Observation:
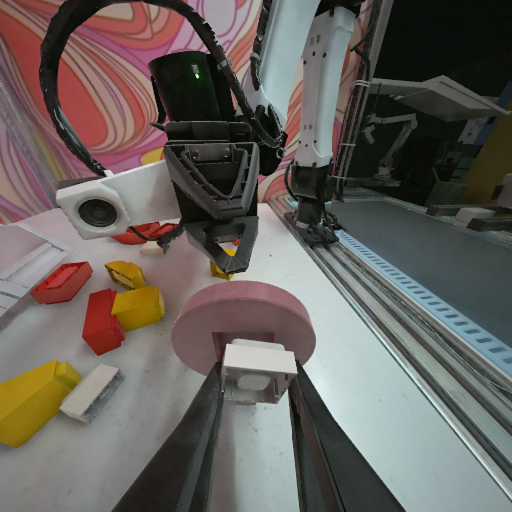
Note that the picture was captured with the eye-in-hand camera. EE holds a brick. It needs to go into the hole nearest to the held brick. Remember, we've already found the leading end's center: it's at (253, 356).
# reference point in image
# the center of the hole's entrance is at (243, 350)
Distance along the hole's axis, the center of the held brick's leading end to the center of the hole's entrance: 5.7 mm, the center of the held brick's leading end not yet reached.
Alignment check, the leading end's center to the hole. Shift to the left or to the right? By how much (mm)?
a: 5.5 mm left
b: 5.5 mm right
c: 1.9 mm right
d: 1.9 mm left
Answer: a
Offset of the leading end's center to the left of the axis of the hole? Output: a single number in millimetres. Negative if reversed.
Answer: -5.5
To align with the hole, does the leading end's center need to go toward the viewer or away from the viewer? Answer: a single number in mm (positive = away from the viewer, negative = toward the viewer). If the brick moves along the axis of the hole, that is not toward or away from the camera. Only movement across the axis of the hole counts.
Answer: +4.6
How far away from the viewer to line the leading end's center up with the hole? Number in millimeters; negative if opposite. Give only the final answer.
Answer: +4.6
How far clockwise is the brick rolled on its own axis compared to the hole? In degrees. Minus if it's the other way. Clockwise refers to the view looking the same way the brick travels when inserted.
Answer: +12
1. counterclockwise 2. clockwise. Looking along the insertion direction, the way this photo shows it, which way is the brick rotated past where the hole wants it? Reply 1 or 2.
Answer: 2
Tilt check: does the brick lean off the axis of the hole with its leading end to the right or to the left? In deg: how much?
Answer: 0°
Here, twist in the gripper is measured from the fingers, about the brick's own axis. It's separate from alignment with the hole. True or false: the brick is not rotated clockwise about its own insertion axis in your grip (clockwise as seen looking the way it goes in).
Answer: False
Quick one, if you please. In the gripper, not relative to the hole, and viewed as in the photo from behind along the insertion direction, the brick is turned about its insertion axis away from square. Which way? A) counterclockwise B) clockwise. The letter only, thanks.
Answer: B
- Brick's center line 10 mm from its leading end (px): (253, 377)
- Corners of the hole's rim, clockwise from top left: (211, 331), (274, 332), (270, 365), (217, 364)
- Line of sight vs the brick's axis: 61°
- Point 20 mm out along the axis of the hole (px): (241, 391)
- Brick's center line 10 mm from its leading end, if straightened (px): (253, 377)
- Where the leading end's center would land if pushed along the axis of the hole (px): (253, 345)
